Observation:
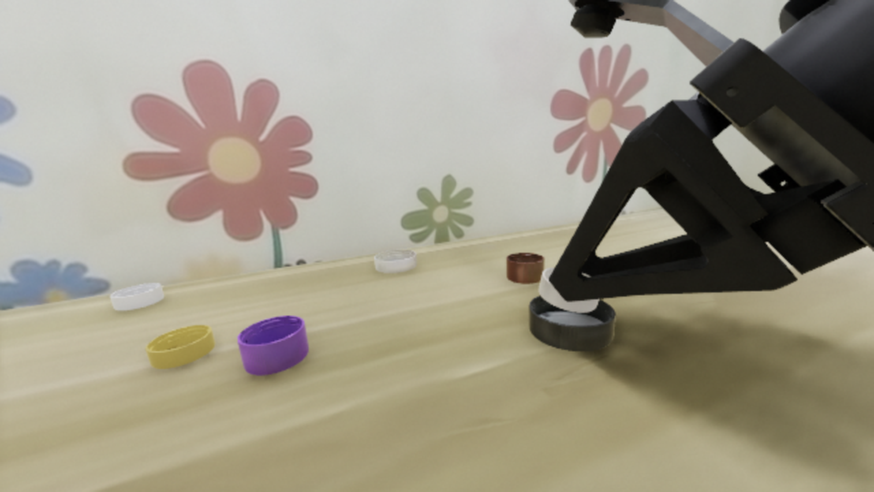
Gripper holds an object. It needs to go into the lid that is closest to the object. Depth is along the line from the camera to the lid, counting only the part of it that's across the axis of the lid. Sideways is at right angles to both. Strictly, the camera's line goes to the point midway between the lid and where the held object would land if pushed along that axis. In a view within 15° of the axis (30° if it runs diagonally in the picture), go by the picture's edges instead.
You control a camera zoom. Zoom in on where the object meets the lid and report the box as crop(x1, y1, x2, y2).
crop(490, 240, 630, 380)
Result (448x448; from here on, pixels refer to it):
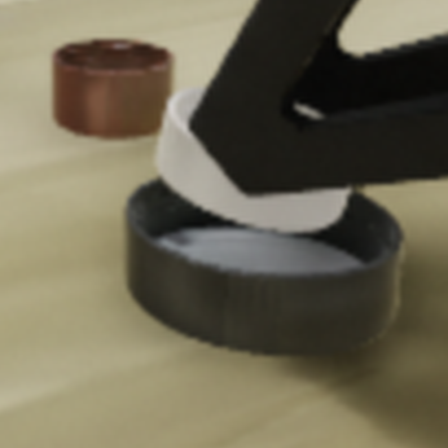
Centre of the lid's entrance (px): (257, 215)
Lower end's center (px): (245, 183)
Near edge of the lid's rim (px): (256, 272)
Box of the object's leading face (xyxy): [154, 139, 341, 234]
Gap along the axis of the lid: 5 mm
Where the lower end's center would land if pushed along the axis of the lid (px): (244, 213)

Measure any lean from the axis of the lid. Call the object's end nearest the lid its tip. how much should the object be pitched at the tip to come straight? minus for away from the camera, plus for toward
+4°
